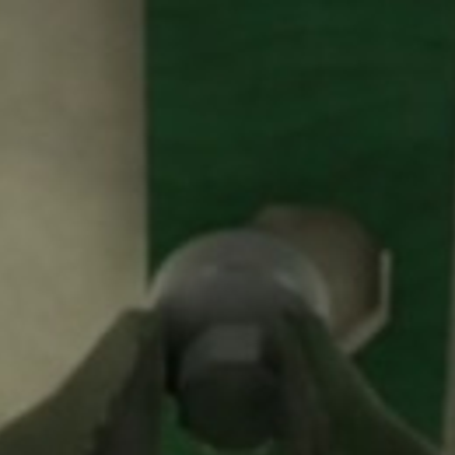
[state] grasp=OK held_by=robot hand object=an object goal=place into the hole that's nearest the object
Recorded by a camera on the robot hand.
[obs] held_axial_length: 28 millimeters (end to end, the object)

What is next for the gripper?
Swing the object's tail end 7 degrees nearer to the camera, pivoting on its leading end. Shift the object 9.9 mm to the right and 5.8 mm further from the camera. Then slide it straight in.
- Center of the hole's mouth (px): (301, 291)
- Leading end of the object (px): (238, 308)
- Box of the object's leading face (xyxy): [149, 227, 328, 383]
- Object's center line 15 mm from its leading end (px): (236, 360)
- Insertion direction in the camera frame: [-0.02, -0.11, 0.99]
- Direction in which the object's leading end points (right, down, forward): [-0.01, -0.23, 0.97]
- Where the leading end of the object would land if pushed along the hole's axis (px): (239, 262)
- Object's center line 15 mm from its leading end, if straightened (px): (238, 347)
